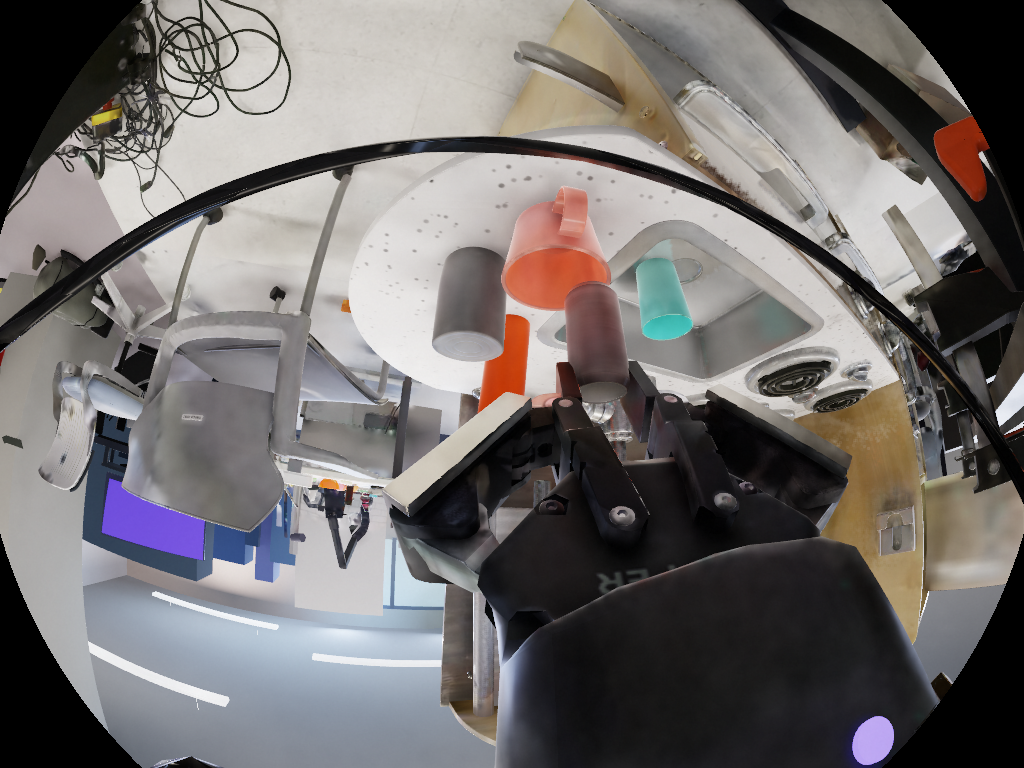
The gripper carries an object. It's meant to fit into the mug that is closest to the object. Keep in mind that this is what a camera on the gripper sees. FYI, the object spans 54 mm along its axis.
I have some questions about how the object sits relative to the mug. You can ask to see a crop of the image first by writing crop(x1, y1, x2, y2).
crop(470, 190, 780, 500)
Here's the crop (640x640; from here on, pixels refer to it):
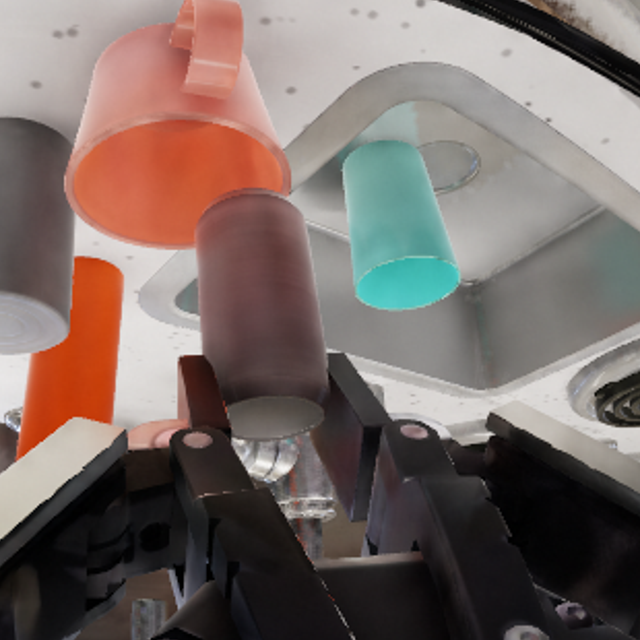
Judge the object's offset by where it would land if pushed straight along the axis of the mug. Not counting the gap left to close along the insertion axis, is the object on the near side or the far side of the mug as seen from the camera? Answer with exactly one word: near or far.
near
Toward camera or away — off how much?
1.3 mm toward the camera.
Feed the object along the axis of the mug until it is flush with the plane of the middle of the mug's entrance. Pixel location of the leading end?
x=245, y=183
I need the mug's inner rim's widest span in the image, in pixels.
209 px
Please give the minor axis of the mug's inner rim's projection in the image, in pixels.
125 px
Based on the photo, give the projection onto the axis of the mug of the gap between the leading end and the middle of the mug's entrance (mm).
11.1 mm
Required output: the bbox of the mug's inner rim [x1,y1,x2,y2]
[73, 120, 282, 246]
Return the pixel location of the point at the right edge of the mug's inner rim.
x=283, y=185
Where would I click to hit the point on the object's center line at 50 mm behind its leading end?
x=268, y=402
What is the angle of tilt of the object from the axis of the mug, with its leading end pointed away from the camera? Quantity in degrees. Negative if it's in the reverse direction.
5.3
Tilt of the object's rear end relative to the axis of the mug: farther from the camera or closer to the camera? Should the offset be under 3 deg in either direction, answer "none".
Closer
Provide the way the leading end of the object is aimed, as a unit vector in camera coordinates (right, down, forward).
[0.03, -0.90, 0.44]
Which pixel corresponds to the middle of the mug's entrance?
x=178, y=190
